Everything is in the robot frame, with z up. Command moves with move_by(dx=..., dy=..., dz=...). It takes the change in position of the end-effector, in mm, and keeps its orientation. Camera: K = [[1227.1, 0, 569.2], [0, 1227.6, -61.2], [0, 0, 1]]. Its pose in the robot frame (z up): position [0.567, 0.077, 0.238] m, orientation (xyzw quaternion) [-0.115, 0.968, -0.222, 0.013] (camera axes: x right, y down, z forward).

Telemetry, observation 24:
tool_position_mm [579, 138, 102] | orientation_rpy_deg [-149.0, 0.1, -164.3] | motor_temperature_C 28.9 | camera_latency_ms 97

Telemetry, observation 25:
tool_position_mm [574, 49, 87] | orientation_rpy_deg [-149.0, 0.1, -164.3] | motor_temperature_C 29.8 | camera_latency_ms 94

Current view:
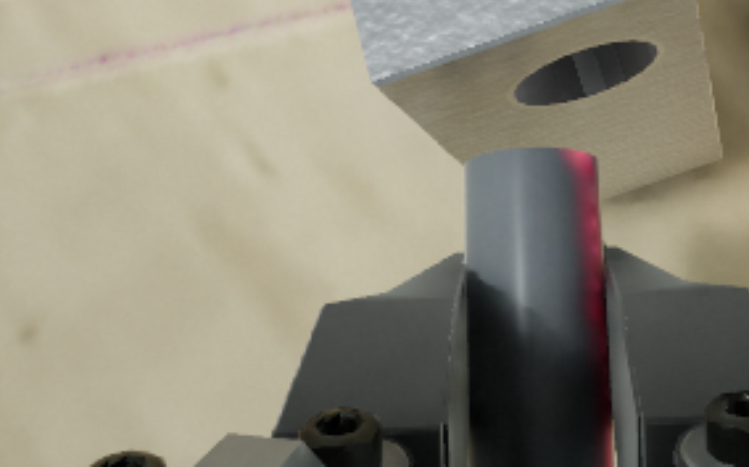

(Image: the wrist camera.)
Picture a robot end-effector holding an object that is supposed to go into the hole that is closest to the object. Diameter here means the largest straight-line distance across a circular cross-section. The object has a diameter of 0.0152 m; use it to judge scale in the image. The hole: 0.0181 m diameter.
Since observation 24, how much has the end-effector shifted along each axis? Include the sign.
[-5, -89, -15]
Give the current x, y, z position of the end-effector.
[574, 49, 87]
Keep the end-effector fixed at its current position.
move_by(dx=0, dy=0, dz=0)
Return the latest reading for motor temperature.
29.8 C
